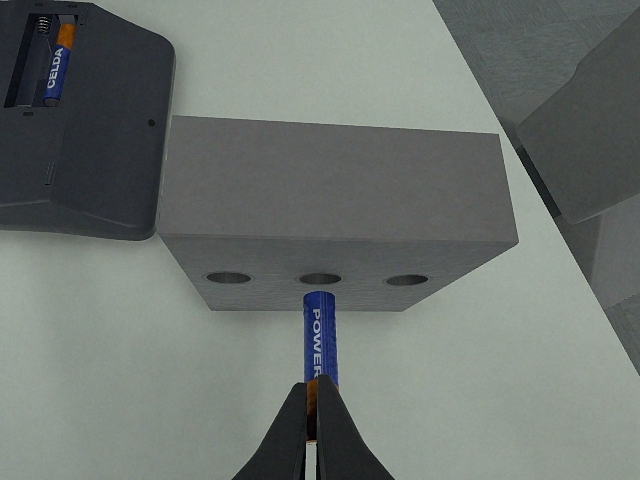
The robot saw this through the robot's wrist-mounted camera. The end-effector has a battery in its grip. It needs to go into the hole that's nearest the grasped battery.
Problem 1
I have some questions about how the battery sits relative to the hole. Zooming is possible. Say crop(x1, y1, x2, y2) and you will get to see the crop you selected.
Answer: crop(200, 210, 400, 410)
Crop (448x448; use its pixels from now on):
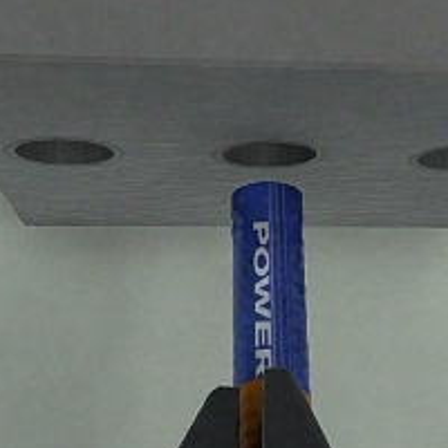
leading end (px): [266, 191]
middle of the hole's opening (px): [269, 155]
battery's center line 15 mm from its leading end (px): [269, 292]
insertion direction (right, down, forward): [-0.02, -0.94, 0.34]
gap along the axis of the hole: 7 mm
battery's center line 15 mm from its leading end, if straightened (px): [268, 297]
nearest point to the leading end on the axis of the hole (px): [270, 202]
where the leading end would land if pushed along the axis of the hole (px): [265, 142]

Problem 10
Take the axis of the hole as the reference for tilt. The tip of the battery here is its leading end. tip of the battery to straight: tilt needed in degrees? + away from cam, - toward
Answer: -11°

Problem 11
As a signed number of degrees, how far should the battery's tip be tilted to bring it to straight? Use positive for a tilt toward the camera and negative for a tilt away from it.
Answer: +11°

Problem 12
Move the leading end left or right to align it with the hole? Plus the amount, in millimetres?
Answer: 1 mm right

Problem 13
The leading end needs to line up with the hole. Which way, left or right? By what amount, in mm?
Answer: 1 mm right

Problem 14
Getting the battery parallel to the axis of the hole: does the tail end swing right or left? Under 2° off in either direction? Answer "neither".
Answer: neither

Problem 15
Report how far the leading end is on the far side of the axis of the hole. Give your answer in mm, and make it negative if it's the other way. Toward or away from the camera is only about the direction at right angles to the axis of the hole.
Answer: -8

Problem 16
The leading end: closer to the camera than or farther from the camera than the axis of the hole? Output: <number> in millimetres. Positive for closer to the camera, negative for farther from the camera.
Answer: 8
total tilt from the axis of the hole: 11°
